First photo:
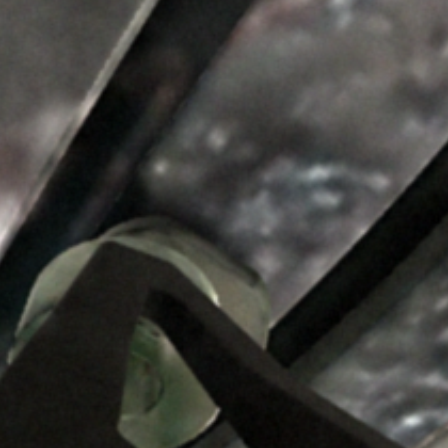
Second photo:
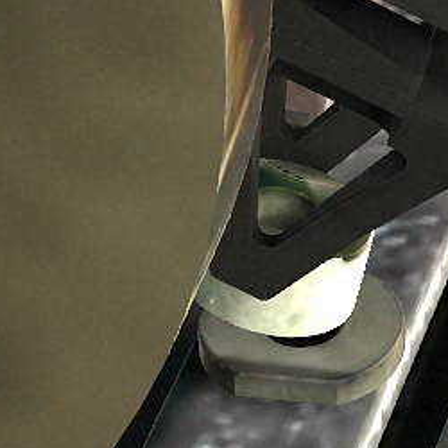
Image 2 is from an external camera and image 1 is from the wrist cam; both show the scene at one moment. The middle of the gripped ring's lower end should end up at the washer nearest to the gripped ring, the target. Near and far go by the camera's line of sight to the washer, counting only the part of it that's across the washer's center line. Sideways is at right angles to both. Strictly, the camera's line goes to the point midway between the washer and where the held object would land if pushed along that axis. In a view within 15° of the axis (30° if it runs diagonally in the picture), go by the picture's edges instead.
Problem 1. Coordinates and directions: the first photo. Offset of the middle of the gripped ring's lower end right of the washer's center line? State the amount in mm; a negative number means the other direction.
-7.8
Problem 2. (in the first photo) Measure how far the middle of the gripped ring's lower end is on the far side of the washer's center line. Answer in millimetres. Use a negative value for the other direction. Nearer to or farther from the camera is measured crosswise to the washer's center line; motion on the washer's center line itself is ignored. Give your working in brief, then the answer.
The first photo: leading end at (123, 320), washer at (164, 322)
The second photo: leading end at (266, 284), washer at (301, 321)
Let g be the gap along the axis, d the offset away from the first photo's camera, and s the offset to the right in the first photo
s ≈ -7.8 mm
In the first photo it looks 3.4 mm out along the axis: 0.62 g + 0.79 d + 0.04 s = 3.4
In the second photo it looks 8.5 mm out along the axis: 0.78 g - 0.62 d - 0.08 s = 8.5
Solving: g = 8.5 mm, d = -2.0 mm
So: -2.0
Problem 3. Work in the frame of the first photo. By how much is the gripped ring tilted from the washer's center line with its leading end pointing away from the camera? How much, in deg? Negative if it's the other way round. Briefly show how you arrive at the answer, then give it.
Leading end at (123, 320)
10 mm back along its center line: (120, 350)
If it were straight, that would be at (106, 348)
The difference has a component of 3.5 px closer to the camera
At about 3.74 px/mm, that's 3.5 / 3.74 = 0.9 mm
Its tail end leans asin(0.9 / 10) = 5° that way, so its leading end points farther from the camera
So: +5
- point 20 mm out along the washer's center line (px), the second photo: (298, 250)
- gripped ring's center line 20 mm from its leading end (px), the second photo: (285, 211)
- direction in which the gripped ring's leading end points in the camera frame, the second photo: [-0.22, 0.82, 0.54]
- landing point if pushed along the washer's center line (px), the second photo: (267, 314)
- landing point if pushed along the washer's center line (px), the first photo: (136, 299)
